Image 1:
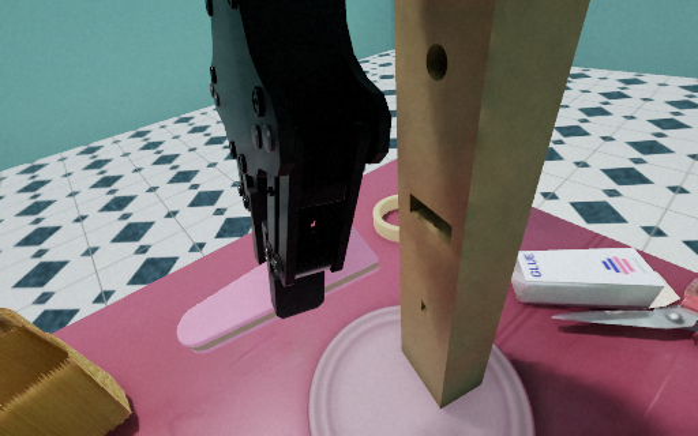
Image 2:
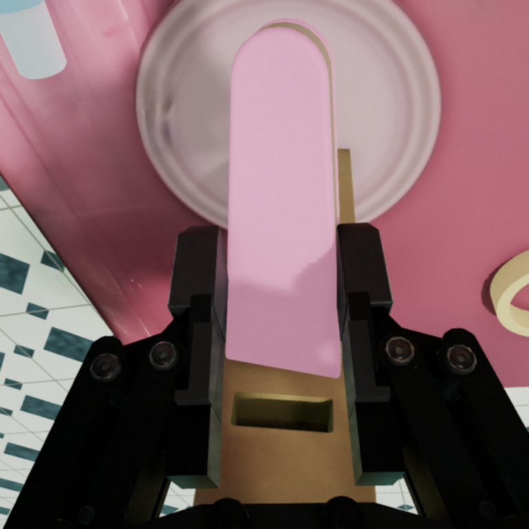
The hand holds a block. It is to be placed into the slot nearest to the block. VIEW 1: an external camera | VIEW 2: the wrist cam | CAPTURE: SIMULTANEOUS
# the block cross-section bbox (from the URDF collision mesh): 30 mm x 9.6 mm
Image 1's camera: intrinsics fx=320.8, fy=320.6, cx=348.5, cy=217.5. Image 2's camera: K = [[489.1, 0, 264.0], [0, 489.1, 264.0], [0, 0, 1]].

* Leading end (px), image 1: (361, 240)
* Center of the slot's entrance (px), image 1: (428, 218)
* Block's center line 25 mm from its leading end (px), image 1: (310, 267)
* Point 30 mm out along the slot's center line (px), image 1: (373, 240)
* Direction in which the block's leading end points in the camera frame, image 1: [0.87, -0.45, 0.22]
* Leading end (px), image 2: (284, 356)
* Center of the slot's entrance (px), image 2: (282, 411)
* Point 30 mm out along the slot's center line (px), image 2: (285, 358)
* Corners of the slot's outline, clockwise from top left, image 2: (234, 391), (332, 398), (333, 433), (230, 425)
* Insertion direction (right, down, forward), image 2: [0.00, 0.70, 0.71]
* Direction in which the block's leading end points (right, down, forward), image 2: [0.02, 0.79, 0.61]
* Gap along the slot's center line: 35.9 mm
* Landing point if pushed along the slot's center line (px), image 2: (281, 420)
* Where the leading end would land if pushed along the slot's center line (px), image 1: (429, 213)
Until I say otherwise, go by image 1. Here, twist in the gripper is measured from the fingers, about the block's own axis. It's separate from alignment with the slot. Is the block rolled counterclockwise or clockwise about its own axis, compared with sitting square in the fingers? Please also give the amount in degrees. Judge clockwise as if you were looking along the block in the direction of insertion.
14.1 degrees clockwise
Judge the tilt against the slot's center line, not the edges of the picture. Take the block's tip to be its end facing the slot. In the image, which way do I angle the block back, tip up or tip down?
Tip down
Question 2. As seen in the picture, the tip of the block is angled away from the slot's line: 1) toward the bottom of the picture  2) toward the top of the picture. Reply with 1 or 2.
2
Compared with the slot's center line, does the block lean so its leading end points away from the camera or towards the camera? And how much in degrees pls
4.3 degrees towards
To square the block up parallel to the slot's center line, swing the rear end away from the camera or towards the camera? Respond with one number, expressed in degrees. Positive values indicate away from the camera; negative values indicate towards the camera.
-4.3
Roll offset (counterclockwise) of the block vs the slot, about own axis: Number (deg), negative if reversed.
-9.7
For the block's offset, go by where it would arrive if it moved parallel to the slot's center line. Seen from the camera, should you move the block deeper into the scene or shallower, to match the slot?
Deeper
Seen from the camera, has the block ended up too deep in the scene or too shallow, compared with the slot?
Too shallow
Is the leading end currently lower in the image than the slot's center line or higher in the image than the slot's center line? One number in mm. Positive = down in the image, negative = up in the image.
-2.2
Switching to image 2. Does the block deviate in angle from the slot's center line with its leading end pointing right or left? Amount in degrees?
1.5 degrees right
